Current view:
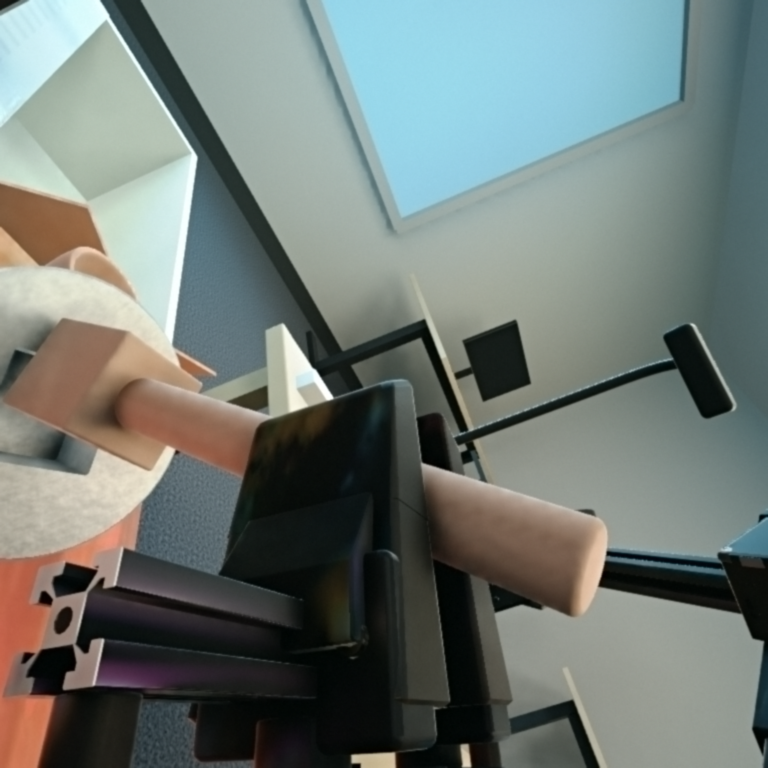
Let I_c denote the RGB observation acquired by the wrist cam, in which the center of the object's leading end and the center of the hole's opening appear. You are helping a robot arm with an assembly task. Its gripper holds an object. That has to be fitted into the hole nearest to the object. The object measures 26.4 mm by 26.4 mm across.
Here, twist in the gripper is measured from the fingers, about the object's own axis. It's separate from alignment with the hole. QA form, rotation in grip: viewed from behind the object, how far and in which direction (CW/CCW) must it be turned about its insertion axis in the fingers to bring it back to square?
2° CCW

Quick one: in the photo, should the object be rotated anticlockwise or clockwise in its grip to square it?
It should be rotated anticlockwise in its grip.

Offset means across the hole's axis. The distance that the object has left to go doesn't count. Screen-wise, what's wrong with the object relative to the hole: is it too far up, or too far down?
It's too far up on the screen.

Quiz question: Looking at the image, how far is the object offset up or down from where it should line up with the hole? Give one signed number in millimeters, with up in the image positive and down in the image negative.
+10.2 mm

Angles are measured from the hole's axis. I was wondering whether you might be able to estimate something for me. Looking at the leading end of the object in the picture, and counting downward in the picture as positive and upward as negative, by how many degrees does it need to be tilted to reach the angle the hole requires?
+2°

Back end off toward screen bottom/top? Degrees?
Toward screen bottom, 2°

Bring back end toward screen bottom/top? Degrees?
Toward screen top, 2°

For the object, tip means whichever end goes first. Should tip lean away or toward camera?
away

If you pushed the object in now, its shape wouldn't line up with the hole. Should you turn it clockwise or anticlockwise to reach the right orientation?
Turn it anticlockwise.

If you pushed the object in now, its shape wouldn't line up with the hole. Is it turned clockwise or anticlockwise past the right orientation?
It's turned clockwise past it.

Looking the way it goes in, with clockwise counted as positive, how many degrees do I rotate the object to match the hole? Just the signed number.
-13
